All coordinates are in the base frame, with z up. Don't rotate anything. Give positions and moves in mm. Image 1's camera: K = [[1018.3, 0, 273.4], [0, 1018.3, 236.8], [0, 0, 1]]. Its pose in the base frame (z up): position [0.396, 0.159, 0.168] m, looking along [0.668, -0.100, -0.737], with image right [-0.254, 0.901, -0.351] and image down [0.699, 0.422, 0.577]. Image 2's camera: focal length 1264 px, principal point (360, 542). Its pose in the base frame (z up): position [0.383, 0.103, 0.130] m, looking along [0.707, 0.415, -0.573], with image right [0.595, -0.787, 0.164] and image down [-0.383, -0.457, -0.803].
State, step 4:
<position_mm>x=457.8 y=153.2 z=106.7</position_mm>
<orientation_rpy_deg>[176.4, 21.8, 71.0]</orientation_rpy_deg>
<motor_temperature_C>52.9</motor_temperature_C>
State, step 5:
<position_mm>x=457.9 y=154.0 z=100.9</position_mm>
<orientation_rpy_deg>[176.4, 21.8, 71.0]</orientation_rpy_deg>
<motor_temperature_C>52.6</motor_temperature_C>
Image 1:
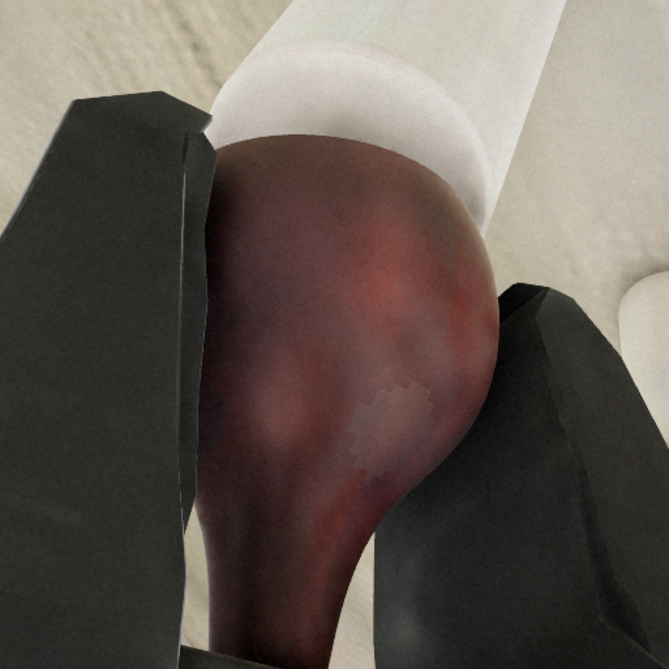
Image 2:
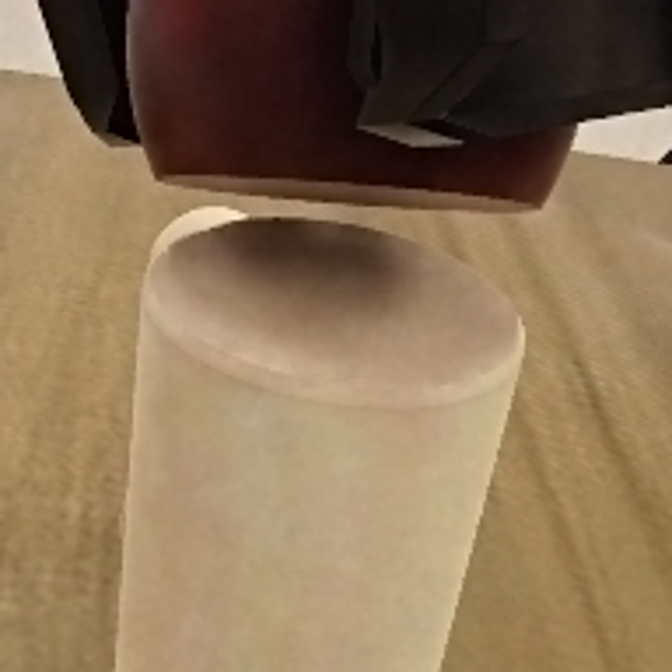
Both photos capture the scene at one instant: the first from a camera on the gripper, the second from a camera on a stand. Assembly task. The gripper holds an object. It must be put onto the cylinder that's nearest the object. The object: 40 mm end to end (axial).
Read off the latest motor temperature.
52.6 C
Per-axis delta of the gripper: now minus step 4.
x=0.1 y=0.8 z=-5.8
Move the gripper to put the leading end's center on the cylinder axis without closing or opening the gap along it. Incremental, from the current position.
x=0.3 y=-0.3 z=0.0
